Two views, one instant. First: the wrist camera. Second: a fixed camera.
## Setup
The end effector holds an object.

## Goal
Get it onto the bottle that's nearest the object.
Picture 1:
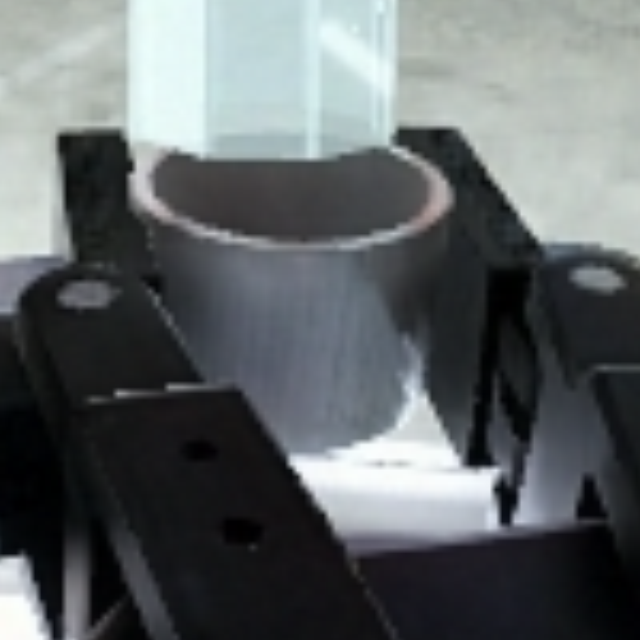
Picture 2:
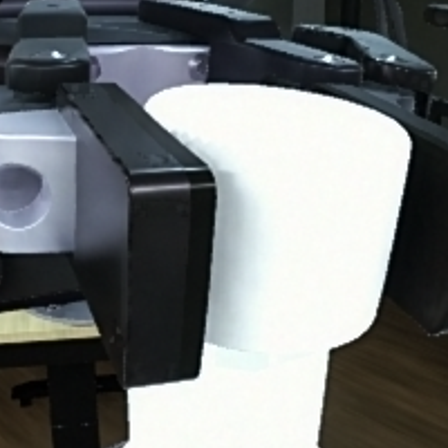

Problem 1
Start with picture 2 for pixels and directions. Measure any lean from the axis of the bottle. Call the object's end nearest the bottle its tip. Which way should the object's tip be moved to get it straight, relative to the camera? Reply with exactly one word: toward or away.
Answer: toward
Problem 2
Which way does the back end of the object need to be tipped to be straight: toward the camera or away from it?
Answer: The back end needs to be tipped away from the camera.
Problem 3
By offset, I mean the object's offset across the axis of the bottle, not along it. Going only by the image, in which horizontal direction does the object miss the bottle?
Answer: Rightward
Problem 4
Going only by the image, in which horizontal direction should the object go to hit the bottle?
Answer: Leftward
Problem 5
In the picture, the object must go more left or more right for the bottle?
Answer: More left
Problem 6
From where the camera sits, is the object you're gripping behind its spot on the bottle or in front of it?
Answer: Behind
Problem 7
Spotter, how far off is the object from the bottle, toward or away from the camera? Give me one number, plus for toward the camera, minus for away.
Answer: -2.4 mm
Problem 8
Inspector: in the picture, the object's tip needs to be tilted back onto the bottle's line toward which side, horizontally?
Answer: Right
